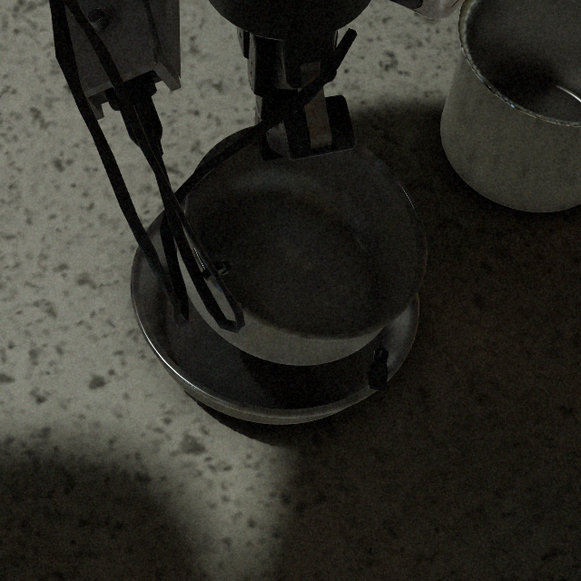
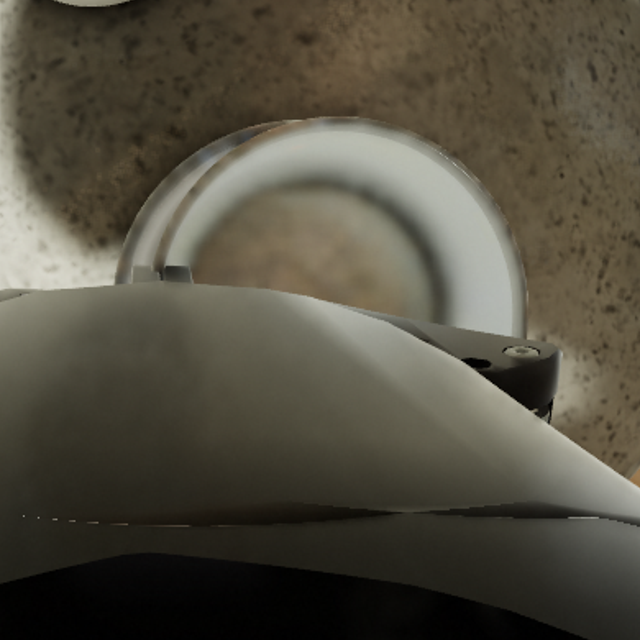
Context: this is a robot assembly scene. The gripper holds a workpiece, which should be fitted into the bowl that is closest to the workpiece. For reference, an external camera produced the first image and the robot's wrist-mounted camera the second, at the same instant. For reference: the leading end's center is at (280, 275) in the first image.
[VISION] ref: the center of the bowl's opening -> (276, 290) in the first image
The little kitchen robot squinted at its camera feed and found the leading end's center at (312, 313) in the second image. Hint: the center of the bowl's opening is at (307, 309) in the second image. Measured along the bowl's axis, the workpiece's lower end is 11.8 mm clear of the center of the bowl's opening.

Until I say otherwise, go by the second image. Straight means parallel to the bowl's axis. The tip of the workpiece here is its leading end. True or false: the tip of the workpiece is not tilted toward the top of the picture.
True
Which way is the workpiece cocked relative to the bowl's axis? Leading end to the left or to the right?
Left
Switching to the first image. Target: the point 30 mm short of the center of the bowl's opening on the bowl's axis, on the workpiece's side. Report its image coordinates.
(286, 253)
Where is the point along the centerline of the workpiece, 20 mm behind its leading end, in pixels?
(293, 253)
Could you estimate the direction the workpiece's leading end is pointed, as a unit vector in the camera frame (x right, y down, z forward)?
[-0.30, 0.49, 0.82]
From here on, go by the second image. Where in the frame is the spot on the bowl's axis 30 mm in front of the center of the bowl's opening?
(325, 322)
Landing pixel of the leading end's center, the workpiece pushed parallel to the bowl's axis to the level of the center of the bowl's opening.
(306, 309)
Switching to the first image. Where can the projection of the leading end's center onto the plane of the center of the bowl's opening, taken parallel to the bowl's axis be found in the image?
(276, 290)
